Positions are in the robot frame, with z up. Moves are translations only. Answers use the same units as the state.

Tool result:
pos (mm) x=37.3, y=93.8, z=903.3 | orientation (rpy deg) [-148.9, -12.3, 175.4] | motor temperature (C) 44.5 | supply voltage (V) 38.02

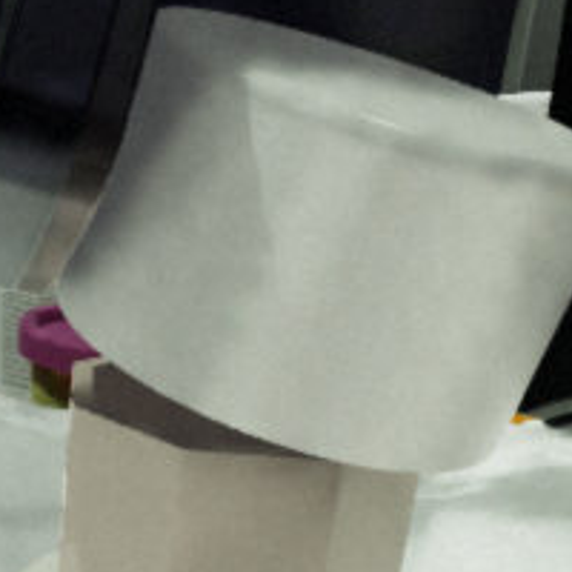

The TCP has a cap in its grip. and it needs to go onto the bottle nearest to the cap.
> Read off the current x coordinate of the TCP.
37.3
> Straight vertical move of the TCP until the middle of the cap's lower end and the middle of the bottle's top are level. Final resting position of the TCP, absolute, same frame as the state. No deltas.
x=37.3, y=93.8, z=899.4
